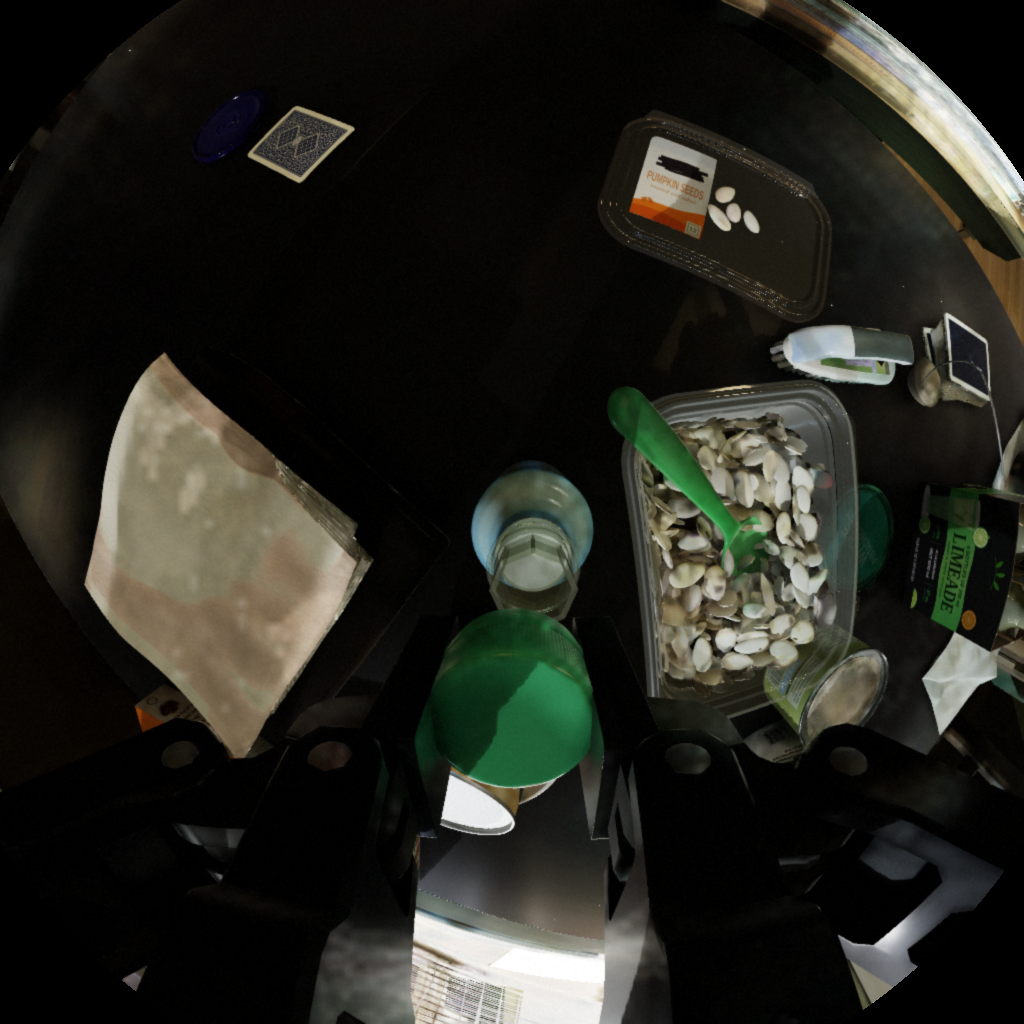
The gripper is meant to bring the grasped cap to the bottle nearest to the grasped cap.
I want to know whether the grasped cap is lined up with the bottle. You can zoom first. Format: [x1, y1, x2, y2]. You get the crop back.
[400, 510, 680, 790]
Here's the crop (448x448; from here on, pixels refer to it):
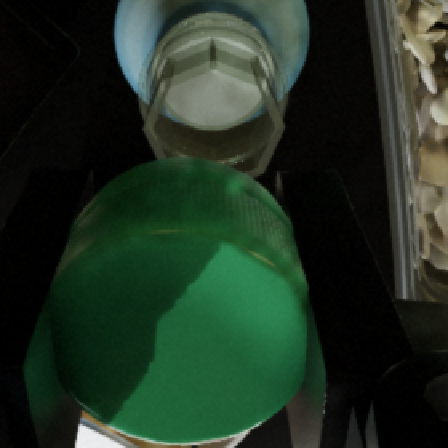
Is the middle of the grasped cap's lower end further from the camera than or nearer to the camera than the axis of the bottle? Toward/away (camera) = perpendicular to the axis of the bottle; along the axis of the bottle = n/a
further
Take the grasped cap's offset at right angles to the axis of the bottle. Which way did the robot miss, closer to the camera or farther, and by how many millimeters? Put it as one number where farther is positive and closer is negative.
+6.4 mm
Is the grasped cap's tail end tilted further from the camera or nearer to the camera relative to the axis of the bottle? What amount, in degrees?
nearer, 4.8 deg
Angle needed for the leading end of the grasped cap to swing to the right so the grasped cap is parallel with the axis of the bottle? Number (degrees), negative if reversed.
+0.6
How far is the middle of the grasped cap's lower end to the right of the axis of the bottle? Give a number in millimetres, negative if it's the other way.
-3.3
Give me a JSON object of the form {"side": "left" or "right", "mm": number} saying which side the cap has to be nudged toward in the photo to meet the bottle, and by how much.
{"side": "right", "mm": 3.3}
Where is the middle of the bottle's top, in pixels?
[213, 128]
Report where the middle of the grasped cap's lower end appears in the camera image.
[183, 260]
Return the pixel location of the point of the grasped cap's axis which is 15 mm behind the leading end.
[180, 329]
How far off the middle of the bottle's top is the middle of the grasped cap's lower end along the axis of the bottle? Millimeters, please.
26.7 mm
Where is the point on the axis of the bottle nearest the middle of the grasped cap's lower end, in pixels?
[215, 211]
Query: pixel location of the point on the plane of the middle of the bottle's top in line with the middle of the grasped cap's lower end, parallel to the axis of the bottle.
[190, 167]
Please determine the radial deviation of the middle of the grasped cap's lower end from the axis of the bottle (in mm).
7.2 mm
